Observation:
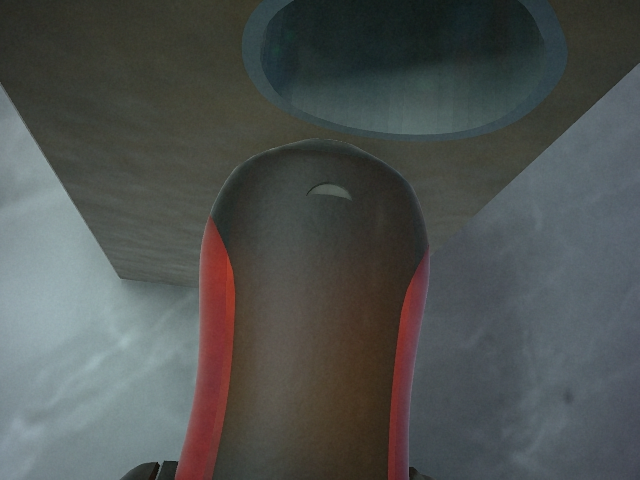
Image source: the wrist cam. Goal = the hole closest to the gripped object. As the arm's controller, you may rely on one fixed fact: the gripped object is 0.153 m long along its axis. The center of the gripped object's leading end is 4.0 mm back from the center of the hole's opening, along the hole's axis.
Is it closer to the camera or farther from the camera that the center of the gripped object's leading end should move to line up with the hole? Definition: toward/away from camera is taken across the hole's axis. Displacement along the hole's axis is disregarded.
closer
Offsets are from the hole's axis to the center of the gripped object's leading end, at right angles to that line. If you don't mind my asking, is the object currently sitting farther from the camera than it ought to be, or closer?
farther
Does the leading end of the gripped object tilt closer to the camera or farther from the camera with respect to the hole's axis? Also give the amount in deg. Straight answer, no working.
closer, 6°
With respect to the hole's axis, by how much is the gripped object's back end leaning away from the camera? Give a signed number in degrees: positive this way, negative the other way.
6
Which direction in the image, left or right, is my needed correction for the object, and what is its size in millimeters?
Right, 6 mm
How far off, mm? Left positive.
6 mm
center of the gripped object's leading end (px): (326, 154)
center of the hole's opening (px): (400, 69)
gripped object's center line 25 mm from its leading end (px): (296, 436)
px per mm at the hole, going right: 12.4
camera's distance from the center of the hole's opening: 5.6 cm
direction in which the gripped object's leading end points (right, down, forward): [0.10, -0.97, 0.21]
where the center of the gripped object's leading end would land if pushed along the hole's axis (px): (330, 115)
